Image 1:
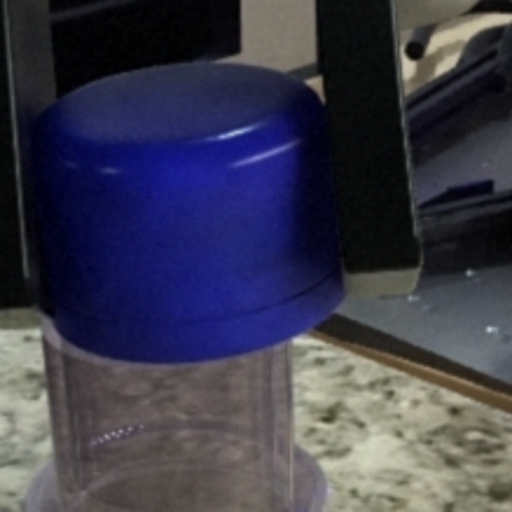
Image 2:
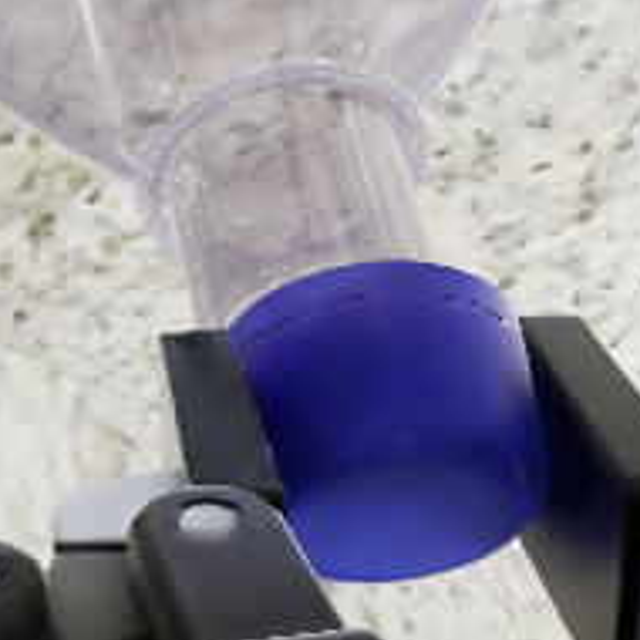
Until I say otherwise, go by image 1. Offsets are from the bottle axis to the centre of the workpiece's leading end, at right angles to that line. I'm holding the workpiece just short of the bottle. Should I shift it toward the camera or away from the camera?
I should shift it away from the camera.

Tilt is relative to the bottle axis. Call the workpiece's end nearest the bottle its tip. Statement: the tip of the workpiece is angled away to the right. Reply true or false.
true

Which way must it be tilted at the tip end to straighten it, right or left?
left

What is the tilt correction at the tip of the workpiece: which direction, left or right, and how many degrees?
Left, 5°

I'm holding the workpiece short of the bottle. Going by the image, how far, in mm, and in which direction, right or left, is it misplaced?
3.5 mm, right

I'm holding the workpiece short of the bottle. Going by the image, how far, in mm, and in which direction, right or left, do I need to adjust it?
3.5 mm, left

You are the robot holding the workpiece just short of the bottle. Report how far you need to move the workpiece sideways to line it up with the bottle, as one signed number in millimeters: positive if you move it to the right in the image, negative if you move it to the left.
-3.5 mm
